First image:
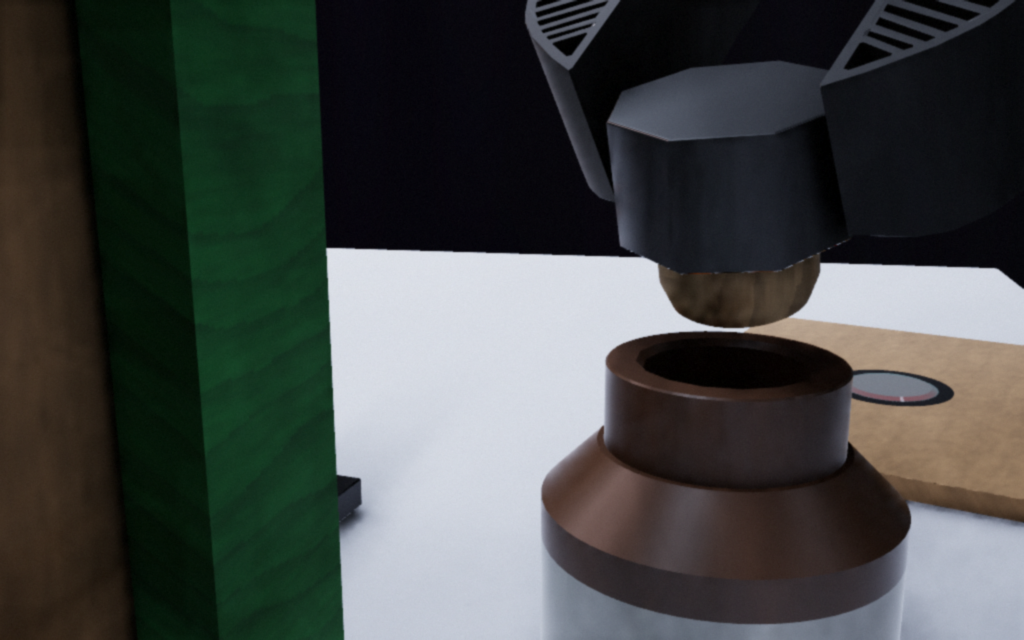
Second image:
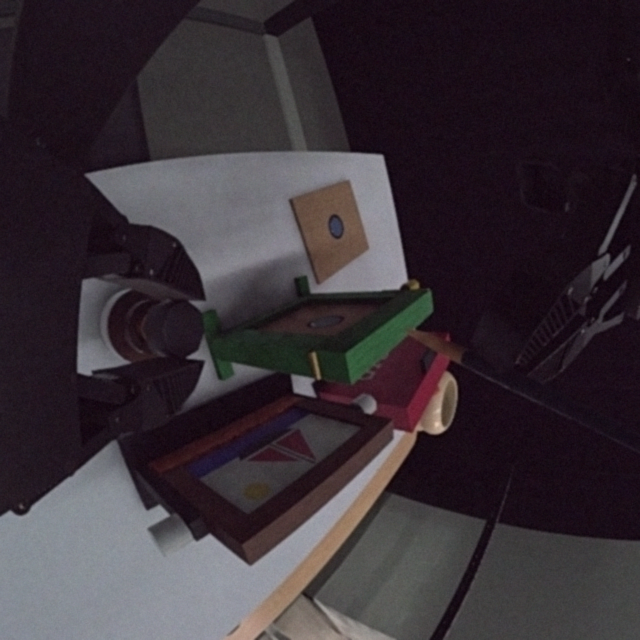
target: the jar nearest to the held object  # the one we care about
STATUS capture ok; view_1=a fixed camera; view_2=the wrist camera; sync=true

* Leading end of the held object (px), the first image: (739, 296)
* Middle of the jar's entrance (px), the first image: (727, 361)
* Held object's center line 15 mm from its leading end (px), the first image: (734, 197)
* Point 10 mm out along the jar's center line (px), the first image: (730, 291)
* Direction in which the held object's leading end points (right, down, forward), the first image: [0.15, 0.87, 0.46]
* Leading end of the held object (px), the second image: (153, 327)
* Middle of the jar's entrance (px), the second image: (153, 327)
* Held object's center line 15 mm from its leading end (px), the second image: (169, 328)
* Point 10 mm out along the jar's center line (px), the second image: (159, 327)
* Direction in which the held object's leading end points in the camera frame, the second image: [-0.92, -0.02, 0.40]
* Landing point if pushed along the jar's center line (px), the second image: (148, 327)
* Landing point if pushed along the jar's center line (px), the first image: (736, 355)
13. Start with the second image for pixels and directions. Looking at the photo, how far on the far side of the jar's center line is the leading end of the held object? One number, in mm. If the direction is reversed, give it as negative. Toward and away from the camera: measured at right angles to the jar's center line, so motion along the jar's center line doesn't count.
-3.4
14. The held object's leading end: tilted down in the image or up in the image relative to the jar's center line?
Down
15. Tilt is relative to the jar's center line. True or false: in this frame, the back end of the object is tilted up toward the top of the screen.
True
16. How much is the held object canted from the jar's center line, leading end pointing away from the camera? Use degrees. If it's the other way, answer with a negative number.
-16
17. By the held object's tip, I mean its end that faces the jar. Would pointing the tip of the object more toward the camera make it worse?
Yes
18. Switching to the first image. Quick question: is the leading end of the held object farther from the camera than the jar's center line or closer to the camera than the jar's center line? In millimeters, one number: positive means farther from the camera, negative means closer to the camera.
3.2
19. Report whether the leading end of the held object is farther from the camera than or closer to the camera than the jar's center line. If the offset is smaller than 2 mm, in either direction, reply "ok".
Farther
